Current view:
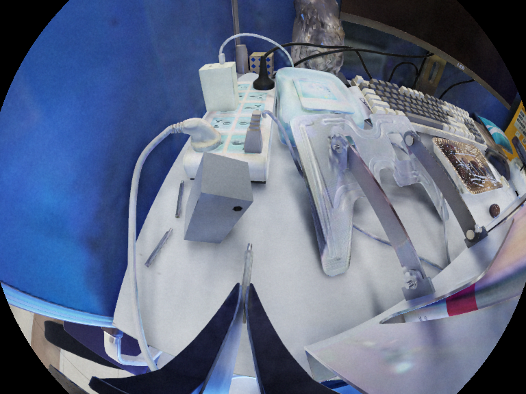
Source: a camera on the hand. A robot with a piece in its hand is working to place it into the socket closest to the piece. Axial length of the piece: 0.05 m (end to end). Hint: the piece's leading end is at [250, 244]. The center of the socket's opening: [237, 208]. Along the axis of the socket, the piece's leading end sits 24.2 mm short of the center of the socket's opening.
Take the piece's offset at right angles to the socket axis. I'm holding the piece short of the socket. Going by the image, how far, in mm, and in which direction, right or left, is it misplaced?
5.5 mm, right

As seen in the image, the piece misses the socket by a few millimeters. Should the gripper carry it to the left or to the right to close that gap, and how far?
To the left, 5.5 mm

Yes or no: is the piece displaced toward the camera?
No

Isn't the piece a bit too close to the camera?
No

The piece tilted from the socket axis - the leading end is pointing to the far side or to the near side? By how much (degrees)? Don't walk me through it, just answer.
Far side, 7.1 degrees

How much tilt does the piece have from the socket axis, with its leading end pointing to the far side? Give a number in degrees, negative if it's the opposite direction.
7.1

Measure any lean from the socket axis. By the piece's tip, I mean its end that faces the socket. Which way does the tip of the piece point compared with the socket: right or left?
Right

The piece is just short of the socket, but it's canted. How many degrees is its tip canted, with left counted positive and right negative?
-13.2°
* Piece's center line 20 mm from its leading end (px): [246, 273]
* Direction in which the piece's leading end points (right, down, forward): [0.08, -0.73, 0.68]
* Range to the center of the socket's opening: 12.8 cm
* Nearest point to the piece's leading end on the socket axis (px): [241, 242]
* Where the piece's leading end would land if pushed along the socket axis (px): [246, 211]
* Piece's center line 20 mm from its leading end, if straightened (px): [254, 274]
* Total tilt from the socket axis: 15.0 degrees
